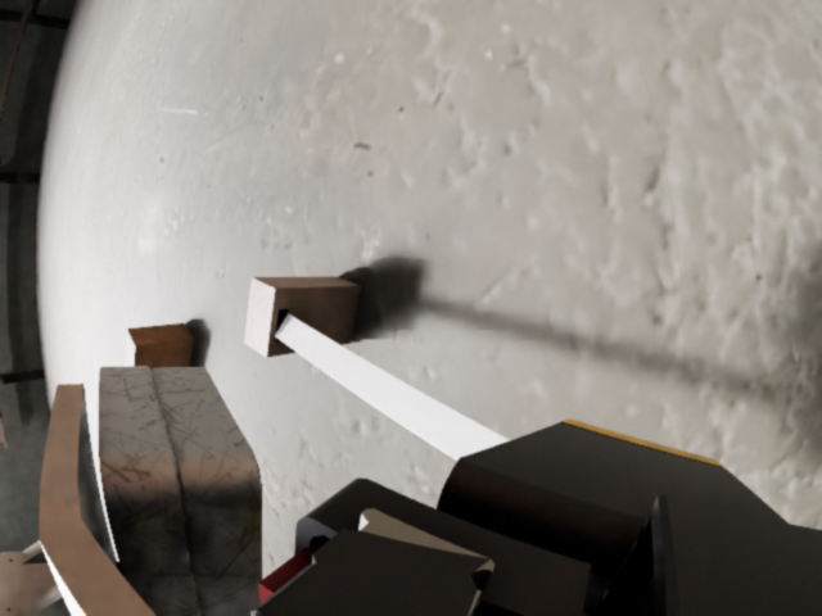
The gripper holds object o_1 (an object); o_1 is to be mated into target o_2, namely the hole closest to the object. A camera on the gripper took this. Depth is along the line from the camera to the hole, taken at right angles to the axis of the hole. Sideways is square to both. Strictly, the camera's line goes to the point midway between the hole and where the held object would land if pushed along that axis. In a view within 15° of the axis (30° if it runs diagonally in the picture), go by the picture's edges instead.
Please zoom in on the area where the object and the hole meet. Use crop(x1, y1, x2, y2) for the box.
crop(250, 280, 380, 410)
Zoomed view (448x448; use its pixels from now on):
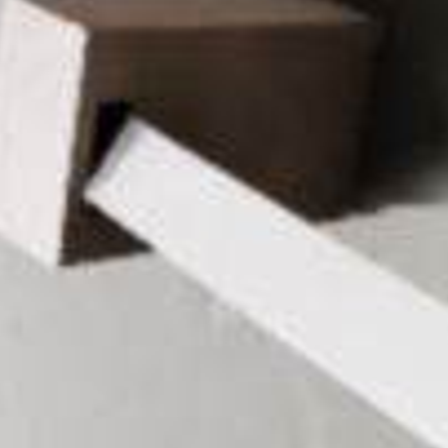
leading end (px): (111, 157)
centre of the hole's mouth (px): (107, 160)
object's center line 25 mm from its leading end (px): (192, 212)
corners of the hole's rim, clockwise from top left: (97, 102), (133, 99), (117, 216), (82, 221)
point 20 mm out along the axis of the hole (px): (189, 205)
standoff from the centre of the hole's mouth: 1 mm
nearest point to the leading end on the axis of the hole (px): (111, 162)
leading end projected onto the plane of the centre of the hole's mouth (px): (108, 156)
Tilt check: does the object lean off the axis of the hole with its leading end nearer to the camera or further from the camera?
further
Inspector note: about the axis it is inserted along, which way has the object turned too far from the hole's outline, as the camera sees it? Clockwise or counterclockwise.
clockwise
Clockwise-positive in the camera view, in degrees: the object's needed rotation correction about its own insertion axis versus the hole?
-28°
